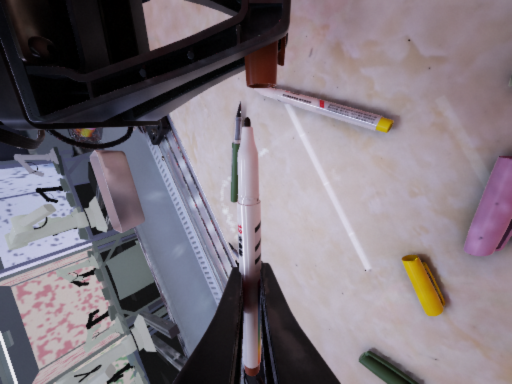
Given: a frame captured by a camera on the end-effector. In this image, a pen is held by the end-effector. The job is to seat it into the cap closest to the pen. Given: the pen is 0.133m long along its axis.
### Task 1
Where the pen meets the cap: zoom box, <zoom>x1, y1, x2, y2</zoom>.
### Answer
<zoom>170, 60, 320, 210</zoom>
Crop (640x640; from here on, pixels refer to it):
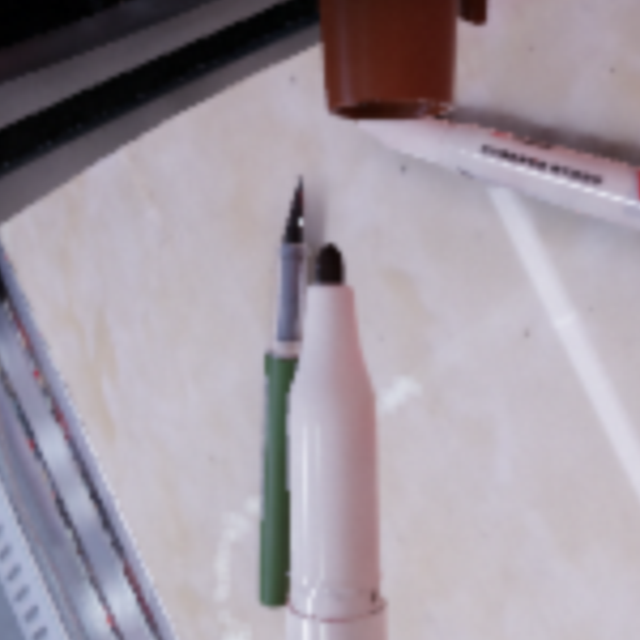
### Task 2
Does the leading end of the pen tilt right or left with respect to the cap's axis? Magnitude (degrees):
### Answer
Right, 1°
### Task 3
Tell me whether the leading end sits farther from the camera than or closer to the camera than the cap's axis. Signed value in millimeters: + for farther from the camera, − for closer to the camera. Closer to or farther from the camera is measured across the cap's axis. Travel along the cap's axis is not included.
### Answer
-1.8
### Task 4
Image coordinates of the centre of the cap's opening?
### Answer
(390, 111)
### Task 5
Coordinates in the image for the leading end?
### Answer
(329, 243)
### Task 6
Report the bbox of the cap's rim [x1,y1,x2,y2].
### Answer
[334, 101, 446, 120]
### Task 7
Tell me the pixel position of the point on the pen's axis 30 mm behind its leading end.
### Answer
(336, 574)
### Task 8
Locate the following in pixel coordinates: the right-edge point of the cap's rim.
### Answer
(446, 110)
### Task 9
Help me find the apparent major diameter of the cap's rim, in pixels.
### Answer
111 px
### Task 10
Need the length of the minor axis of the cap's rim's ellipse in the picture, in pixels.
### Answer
18 px
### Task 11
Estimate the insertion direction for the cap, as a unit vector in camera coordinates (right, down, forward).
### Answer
[-0.02, -0.94, -0.33]
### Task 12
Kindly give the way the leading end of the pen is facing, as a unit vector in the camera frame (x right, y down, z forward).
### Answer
[-0.01, -0.95, -0.30]
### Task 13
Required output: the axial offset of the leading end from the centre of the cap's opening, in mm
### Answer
10.3 mm
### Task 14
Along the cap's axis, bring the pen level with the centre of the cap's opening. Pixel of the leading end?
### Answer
(325, 109)
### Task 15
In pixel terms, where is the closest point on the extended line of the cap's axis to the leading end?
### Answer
(391, 242)
